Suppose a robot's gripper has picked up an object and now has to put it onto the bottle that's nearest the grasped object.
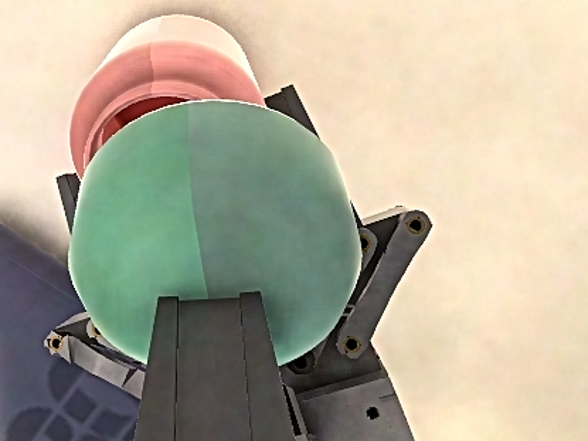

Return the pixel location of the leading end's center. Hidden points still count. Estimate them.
(208, 206)
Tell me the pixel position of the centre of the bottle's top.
(165, 164)
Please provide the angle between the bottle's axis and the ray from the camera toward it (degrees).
20°
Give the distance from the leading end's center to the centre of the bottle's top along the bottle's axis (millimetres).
38.0 mm
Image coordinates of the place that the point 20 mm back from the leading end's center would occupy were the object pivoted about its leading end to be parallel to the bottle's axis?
(210, 238)
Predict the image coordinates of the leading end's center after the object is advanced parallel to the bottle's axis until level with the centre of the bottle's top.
(206, 161)
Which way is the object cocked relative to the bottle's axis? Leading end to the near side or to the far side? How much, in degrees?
near side, 15°
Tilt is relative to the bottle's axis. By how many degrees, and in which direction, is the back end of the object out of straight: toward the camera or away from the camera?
15°, away from the camera
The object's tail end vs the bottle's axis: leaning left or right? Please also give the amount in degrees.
right, 1°
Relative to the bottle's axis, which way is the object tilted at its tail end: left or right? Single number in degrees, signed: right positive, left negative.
1
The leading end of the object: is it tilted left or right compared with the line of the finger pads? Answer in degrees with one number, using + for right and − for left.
0
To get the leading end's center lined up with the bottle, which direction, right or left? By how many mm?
left, 14.3 mm
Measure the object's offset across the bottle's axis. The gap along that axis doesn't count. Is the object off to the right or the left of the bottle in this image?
The right
